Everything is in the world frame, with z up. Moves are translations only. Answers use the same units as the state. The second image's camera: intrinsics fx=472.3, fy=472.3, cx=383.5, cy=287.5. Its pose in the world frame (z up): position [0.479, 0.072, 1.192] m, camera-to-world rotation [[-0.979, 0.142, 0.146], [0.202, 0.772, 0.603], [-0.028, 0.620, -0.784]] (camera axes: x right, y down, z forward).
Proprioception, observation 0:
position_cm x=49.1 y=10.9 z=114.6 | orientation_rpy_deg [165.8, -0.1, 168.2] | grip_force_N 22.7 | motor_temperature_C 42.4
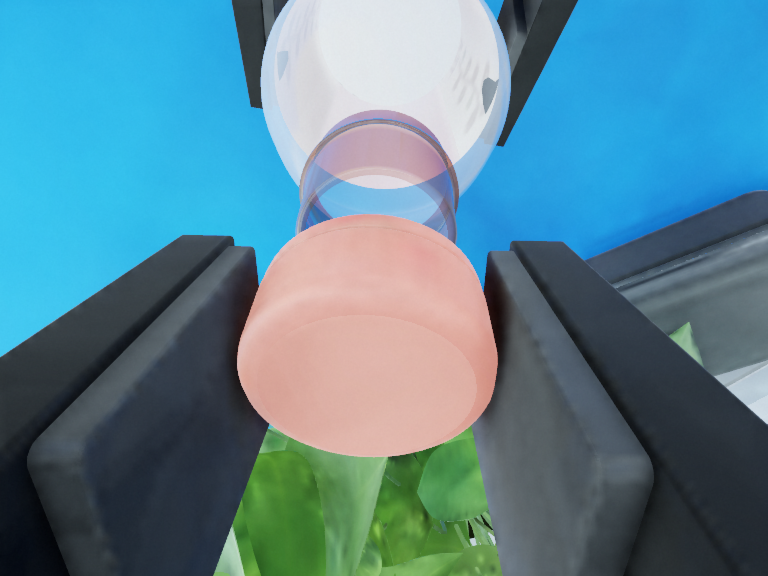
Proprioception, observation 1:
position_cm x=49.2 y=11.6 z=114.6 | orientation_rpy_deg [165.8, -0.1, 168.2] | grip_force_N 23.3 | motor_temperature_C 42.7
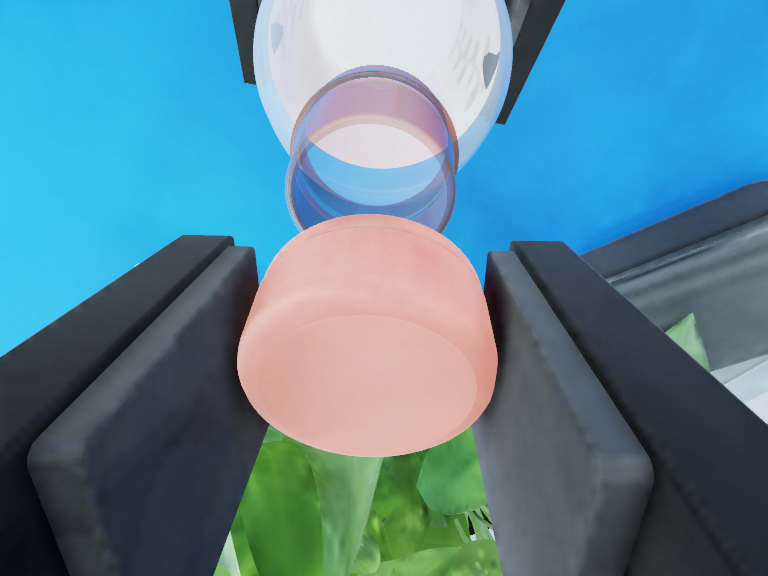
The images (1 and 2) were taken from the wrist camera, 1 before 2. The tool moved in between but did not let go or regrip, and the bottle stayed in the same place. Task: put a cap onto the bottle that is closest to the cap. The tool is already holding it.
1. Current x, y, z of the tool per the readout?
x=49.2 y=11.6 z=114.6
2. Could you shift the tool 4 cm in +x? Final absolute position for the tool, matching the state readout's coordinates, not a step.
x=53.2 y=11.6 z=114.6
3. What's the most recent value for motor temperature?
42.7 C
